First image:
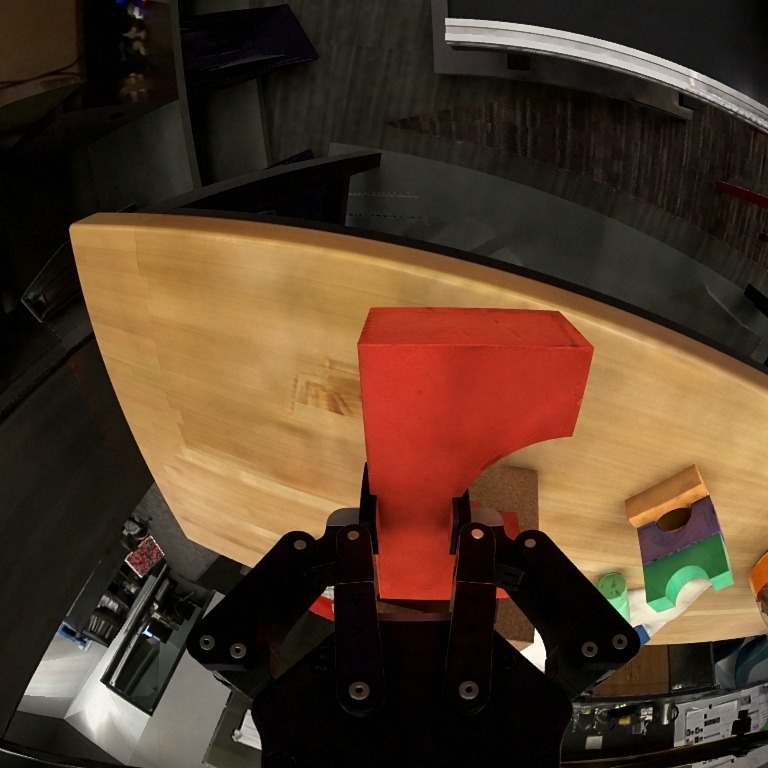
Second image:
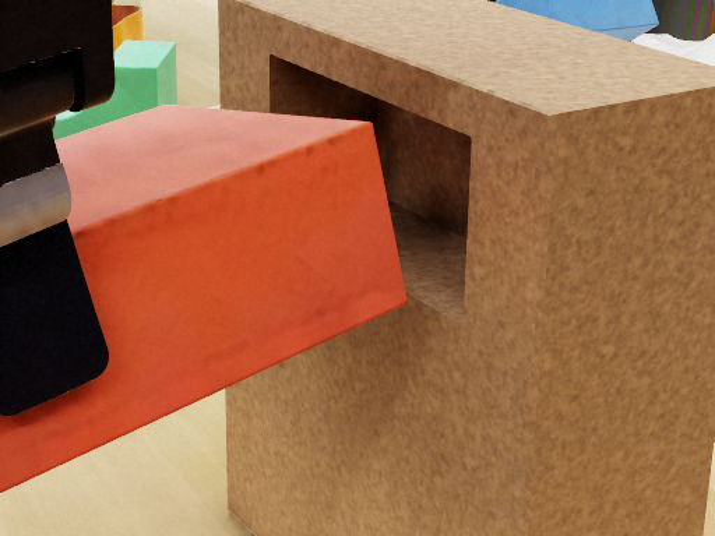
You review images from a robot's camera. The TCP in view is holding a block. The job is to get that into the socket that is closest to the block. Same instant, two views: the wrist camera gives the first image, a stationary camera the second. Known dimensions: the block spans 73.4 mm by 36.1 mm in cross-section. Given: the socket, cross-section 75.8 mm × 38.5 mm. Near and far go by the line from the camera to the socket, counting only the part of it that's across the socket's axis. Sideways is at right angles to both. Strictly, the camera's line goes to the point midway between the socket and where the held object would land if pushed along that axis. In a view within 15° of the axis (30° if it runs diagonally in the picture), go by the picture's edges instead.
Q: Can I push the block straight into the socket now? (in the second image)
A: No. Tilt the block's back end 9 degrees up in the image and 3 degrees farther from the camera, pivoting on its leading end. Turn it 10 degrees clockwise, as seen from its back end. Then guide it straight in.
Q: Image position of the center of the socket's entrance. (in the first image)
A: [440, 586]
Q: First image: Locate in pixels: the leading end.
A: [446, 573]
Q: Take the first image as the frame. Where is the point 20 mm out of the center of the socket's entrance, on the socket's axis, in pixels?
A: [446, 573]
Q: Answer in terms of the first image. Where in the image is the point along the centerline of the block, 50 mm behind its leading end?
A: [454, 519]
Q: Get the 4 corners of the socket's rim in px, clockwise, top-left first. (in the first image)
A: [388, 547], [501, 569], [495, 623], [372, 599]
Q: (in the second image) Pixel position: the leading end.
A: [277, 196]
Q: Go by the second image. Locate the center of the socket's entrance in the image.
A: [359, 179]
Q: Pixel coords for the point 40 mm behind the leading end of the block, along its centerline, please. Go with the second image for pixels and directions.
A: [109, 261]
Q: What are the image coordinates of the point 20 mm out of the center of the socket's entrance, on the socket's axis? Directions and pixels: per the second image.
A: [277, 195]
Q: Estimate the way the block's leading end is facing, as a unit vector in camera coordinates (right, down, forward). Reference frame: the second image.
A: [0.77, -0.34, 0.55]
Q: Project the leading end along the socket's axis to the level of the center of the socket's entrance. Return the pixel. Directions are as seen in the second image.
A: [359, 180]
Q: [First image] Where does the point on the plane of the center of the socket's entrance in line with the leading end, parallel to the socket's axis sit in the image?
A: [440, 585]
